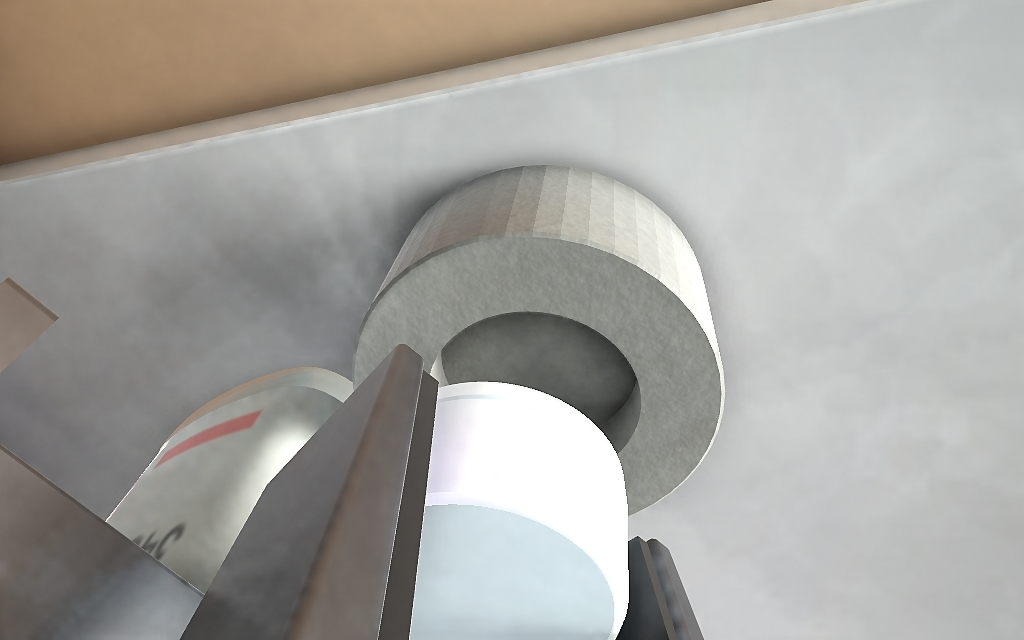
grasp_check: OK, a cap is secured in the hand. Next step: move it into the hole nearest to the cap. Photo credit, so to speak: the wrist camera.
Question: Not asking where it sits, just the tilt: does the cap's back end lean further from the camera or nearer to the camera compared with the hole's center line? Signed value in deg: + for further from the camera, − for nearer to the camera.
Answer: 0
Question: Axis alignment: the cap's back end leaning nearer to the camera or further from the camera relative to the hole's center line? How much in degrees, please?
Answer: 0°
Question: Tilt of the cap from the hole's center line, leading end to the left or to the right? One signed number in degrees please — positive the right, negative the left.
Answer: 0
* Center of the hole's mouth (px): (533, 402)
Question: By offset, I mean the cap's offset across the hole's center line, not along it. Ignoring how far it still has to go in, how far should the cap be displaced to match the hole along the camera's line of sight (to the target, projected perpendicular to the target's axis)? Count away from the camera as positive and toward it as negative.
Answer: +6.5 mm
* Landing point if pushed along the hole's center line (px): (516, 370)
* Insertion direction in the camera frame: [0.11, -0.53, 0.84]
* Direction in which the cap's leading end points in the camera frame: [0.11, -0.52, 0.85]
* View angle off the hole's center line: 39°
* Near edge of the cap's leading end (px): (510, 383)
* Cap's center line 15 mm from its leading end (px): (480, 568)
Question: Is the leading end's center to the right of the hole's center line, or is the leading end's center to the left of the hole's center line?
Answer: Left
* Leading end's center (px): (495, 484)
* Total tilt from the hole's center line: 0°
